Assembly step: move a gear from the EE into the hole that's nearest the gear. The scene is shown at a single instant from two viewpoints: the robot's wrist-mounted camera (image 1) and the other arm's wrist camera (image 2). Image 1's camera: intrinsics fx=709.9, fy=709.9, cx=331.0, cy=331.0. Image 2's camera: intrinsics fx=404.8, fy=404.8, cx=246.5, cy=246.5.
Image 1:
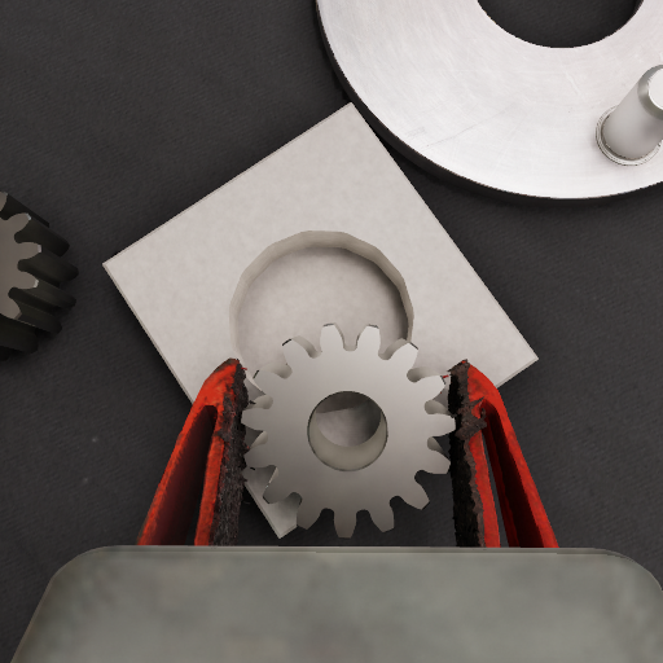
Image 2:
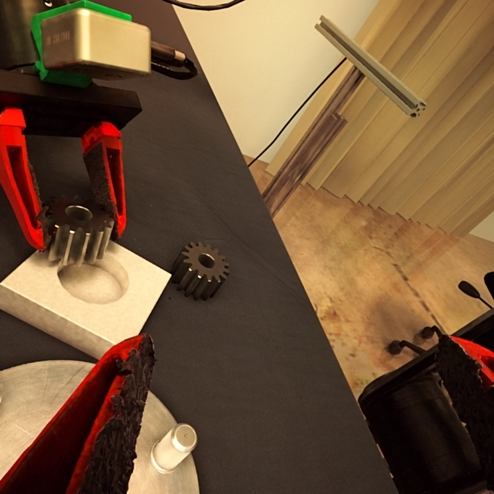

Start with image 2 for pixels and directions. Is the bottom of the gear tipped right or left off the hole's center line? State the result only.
Right
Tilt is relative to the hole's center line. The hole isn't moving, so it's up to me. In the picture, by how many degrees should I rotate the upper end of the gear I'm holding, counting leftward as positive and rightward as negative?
-6°
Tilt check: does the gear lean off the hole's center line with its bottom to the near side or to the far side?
Near side
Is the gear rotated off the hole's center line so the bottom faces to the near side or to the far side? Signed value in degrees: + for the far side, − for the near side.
-7
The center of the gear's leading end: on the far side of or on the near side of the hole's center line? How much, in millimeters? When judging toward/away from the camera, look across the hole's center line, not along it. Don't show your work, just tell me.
12.6 mm to the far side
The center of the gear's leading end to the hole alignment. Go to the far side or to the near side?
Near side
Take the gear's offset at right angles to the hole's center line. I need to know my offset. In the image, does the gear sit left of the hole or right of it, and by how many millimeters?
Left of it, 20.2 mm
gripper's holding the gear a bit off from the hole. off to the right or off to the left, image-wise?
to the left
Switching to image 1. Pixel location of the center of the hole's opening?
(320, 319)
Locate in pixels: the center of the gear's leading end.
(348, 413)
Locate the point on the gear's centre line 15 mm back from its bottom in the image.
(347, 423)
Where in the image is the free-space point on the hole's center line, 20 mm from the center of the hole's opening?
(317, 304)
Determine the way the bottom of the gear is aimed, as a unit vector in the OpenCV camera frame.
[0.03, -0.02, 1.00]
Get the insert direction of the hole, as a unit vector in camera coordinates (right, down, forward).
[0.02, 0.15, 0.99]
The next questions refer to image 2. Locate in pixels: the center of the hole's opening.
(94, 275)
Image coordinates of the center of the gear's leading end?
(71, 245)
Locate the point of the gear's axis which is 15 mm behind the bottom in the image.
(75, 226)
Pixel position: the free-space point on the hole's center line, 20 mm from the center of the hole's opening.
(104, 255)
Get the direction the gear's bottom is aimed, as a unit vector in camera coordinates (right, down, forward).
[-0.40, 0.78, 0.48]
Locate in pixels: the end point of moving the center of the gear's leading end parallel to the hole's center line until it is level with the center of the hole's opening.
(68, 251)
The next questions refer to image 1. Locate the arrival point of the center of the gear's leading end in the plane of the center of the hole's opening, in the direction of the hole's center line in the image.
(348, 414)
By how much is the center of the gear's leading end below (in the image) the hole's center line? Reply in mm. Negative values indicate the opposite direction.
22.8
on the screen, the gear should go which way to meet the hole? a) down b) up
b
